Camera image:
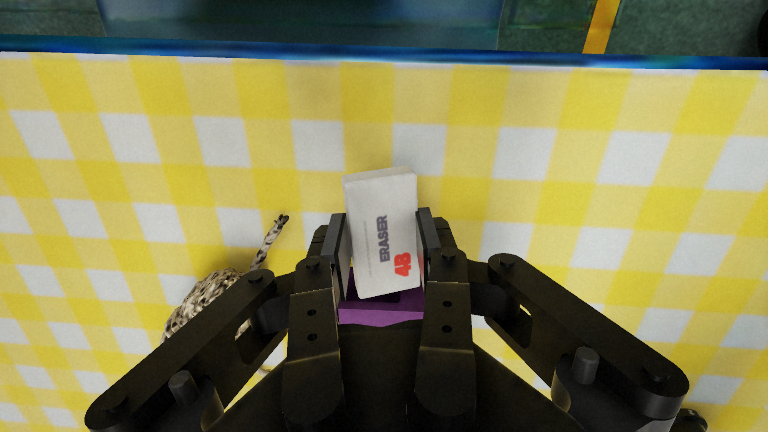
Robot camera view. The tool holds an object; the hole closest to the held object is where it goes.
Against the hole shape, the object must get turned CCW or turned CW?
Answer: CW
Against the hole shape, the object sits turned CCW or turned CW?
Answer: CCW
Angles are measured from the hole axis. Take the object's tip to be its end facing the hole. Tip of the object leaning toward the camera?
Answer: Yes
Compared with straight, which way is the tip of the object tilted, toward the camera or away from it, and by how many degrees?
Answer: Toward the camera, 22°
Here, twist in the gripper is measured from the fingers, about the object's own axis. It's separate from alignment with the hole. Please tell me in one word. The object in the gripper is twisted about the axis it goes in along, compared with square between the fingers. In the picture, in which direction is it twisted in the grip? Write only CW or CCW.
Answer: CCW
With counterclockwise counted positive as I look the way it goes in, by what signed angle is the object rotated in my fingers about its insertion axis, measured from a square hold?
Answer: 13°
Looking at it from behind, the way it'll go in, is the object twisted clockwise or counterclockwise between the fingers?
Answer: counterclockwise
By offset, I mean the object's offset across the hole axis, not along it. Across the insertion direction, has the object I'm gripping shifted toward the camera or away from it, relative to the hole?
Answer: It has shifted toward the camera.
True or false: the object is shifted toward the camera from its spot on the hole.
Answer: True
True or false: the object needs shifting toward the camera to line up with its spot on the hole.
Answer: False
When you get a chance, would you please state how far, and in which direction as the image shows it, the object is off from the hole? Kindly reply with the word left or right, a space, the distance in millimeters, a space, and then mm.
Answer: right 9.4 mm
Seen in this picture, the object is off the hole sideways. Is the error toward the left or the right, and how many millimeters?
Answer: Toward the right, 9.4 mm
